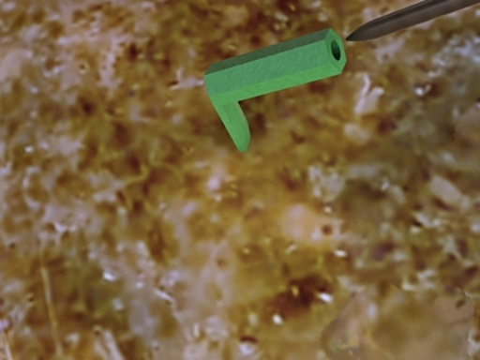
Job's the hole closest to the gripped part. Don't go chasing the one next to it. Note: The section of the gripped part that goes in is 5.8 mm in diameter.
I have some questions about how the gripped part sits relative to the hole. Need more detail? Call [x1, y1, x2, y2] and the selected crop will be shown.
[310, 0, 420, 110]
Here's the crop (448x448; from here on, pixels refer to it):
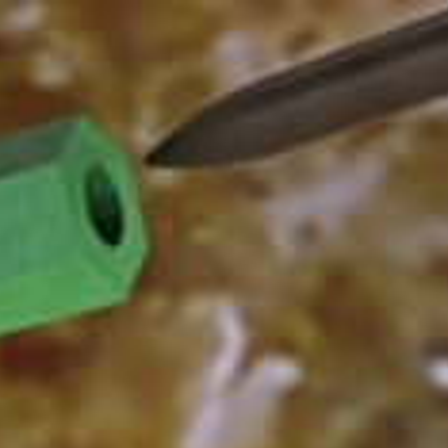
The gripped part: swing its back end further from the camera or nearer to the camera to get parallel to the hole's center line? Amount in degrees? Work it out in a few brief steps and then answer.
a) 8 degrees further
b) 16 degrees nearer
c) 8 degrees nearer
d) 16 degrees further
If it were straight, the gripped part would be seen about 67° from end-on
It's seen about 51° from end-on
Its back end leans 67 - 51 = 16° nearer to the camera, so its leading end points further from the camera
Answer: d
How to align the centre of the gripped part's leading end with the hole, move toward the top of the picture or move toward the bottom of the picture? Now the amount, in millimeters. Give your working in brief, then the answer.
Leading end at [148, 161], hole at [104, 206]
Gap along the axis ≈ 3.6 mm
Pushed straight in, it lands at [106, 173]
Its miss has a component of 30.9 px toward the top of the picture
Scale that way ≈ 13.32 px/mm
Offset = 30.9 / 13.32 = 2.3 mm
Answer: down, 2.3 mm
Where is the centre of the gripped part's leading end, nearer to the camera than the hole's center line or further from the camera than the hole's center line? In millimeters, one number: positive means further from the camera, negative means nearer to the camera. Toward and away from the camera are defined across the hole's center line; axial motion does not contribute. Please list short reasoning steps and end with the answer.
Leading end at [148, 161], hole at [104, 206]
Gap along the axis ≈ 3.6 mm
Pushed straight in, it lands at [106, 173]
Its miss has a component of 10.1 px further from the camera
Scale that way ≈ 5.45 px/mm
Offset = 10.1 / 5.45 = 1.9 mm
Answer: 1.9
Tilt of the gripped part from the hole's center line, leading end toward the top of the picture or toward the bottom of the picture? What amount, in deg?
down, 3 degrees
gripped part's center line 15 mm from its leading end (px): [304, 104]
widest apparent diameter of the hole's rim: 85 px
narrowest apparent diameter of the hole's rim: 35 px
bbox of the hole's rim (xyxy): [84, 165, 124, 247]
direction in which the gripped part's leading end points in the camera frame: [-0.64, 0.13, 0.75]
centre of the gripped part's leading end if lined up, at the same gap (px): [147, 194]
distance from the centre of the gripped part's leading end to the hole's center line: 3.0 mm
